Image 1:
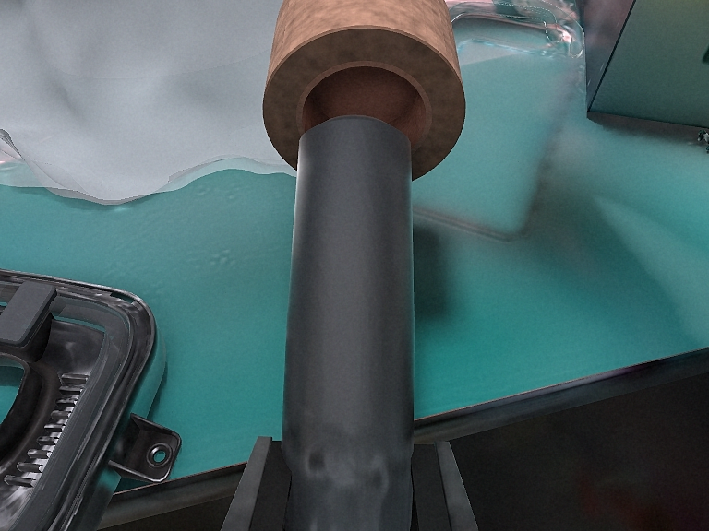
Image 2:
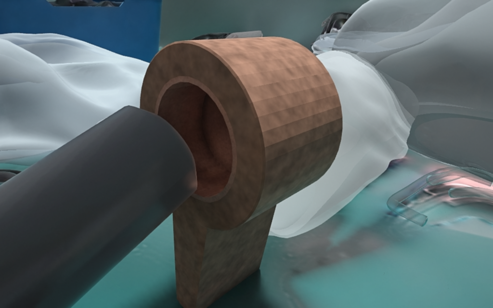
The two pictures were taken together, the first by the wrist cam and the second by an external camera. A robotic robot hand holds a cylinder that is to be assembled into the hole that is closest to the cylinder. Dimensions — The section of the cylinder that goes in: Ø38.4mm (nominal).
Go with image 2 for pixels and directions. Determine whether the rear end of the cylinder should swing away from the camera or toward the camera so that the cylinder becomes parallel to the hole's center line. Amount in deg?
toward, 11°
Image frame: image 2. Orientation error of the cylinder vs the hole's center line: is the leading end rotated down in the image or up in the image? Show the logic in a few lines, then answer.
Leading end at [169, 143]
50 mm back along its center line: [39, 243]
If it were straight, that would be at [8, 189]
The difference has a component of 63.3 px down in the image
At about 3.63 px/mm, that's 63.3 / 3.63 = 17.4 mm
Its rear end leans asin(17.4 / 50) = 20° that way, so its leading end points up in the image
So: up
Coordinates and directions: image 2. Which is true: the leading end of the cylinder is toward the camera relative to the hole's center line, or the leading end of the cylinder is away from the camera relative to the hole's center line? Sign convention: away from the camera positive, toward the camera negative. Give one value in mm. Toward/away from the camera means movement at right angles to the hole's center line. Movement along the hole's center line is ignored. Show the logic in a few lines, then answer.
Image 2: leading end at [169, 143], hole at [191, 141]
Image 1: leading end at [355, 133], hole at [363, 121]
Let g be the gap along the axis, d the offset away from image 2's camera, and s the offset downward in image 2
s ≈ -1.6 mm
In image 2 it looks 7.3 mm out along the axis: 0.82 g + 0.57 d = 7.3
In image 1 it looks -2.9 mm across the axis (right is positive): -0.91 d + 0.4 s = -2.9
Solving: g = 7.2 mm, d = 2.5 mm
So: 2.5
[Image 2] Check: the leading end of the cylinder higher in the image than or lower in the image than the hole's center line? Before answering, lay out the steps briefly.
Leading end at [169, 143], hole at [191, 141]
Gap along the axis ≈ 7.2 mm
Pushed straight in, it lands at [186, 138]
Its miss has a component of 4.3 px up in the image
Scale that way ≈ 2.71 px/mm
Offset = 4.3 / 2.71 = 1.6 mm
So: higher
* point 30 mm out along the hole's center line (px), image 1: [364, 181]
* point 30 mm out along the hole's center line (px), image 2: [113, 164]
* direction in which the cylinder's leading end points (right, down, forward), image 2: [0.65, -0.60, 0.47]
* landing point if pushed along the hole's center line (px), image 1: [355, 120]
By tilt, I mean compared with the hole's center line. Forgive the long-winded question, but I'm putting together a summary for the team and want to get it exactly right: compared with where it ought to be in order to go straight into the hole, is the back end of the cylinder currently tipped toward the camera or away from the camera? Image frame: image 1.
Away
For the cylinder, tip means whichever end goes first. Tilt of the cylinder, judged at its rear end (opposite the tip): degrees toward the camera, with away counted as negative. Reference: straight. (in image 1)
-23°
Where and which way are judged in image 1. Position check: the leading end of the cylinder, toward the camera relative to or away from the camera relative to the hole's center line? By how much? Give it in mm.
toward, 0.4 mm
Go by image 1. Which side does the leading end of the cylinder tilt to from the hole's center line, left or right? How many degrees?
right, 1°
